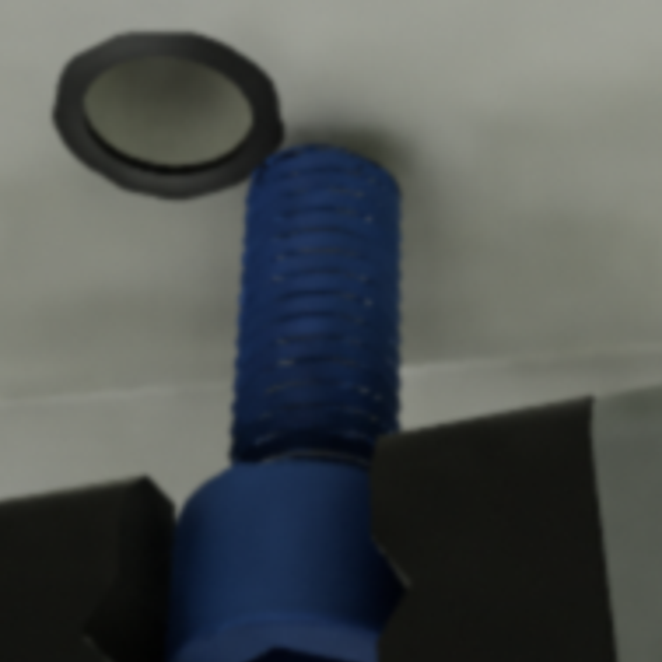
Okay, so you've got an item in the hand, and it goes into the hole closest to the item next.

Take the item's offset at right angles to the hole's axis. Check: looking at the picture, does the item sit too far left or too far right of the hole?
Too far right
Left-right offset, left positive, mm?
-8.6 mm
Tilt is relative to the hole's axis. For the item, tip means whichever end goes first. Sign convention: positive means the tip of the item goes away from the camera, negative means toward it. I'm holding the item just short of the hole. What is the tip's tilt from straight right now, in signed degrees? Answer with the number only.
-4
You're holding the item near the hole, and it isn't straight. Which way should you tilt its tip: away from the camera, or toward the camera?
away
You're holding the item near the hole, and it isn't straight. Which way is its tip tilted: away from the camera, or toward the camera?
toward
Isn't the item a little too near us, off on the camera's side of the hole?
No
